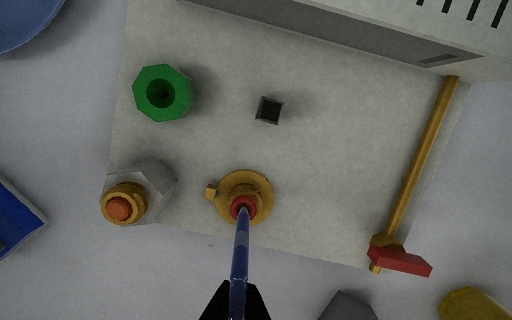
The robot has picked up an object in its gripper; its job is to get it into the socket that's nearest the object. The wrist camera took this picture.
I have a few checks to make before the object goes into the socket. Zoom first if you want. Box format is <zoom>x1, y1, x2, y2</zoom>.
<zoom>190, 170, 290, 270</zoom>
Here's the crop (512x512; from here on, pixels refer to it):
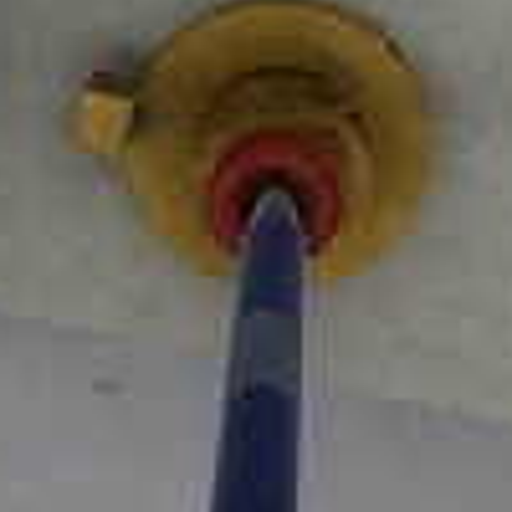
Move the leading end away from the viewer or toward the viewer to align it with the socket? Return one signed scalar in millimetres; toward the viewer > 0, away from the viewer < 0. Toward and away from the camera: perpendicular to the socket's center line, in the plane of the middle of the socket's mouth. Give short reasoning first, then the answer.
Leading end at (276, 199), socket at (272, 208)
Gap along the axis ≈ 1.7 mm
Pushed straight in, it lands at (277, 193)
Its miss has a component of 14.7 px toward the viewer
Scale that way ≈ 7.31 px/mm
Offset = 14.7 / 7.31 = 2.0 mm
So: -2.0
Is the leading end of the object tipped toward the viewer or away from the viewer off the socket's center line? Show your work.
Leading end at (276, 199)
50 mm back along its center line: (255, 488)
If it were straight, that would be at (256, 437)
The difference has a component of 52.9 px away from the viewer
At about 10.05 px/mm, that's 52.9 / 10.05 = 5.3 mm
Its tail end leans asin(5.3 / 50) = 6° that way, so its leading end points toward the viewer
So: Toward
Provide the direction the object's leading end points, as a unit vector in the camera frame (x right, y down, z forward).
[-0.01, -0.33, 0.95]
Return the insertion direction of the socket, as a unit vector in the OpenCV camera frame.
[-0.01, -0.22, 0.97]
